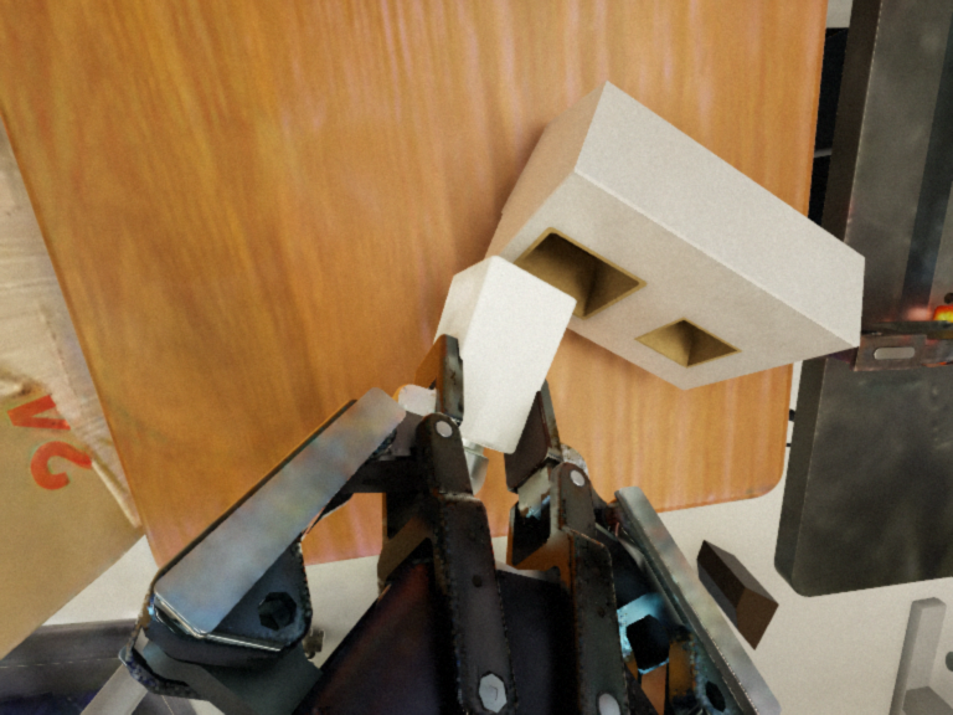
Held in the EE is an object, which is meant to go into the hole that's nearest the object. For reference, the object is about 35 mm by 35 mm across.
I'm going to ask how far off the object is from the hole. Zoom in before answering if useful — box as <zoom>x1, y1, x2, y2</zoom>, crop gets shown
<zoom>260, 80, 690, 510</zoom>
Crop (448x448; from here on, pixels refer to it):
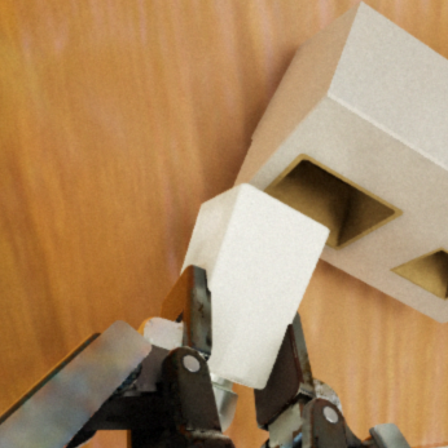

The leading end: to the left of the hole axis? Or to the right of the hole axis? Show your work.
Leading end at (263, 215), hole at (322, 207)
Gap along the axis ≈ 9.3 mm
Pushed straight in, it lands at (271, 193)
Its miss has a component of 52.3 px left
Scale that way ≈ 2.85 px/mm
Offset = 52.3 / 2.85 = 18.4 mm
Answer: Left

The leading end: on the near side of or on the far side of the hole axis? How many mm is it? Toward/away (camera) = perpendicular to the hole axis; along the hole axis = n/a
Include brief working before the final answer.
Leading end at (263, 215), hole at (322, 207)
Gap along the axis ≈ 9.3 mm
Pushed straight in, it lands at (271, 193)
Its miss has a component of 3.0 px to the far side
Scale that way ≈ 1.6 px/mm
Offset = 3.0 / 1.6 = 1.9 mm
Answer: Far side, 1.9 mm

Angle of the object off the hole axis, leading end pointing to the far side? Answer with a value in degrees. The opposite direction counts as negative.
-10

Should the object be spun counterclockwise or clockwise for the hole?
Counterclockwise

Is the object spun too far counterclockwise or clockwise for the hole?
Clockwise

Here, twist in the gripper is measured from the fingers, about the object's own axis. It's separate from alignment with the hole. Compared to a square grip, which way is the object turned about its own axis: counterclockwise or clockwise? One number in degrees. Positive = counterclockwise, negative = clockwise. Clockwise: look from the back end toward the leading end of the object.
-2

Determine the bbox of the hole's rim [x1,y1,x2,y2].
[256, 157, 397, 247]

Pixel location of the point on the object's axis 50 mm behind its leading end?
(215, 350)

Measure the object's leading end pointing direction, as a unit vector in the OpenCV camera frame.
[0.33, -0.92, 0.19]

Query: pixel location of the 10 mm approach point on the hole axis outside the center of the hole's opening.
(314, 231)

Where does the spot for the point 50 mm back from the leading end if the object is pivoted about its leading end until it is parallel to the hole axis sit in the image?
(213, 344)
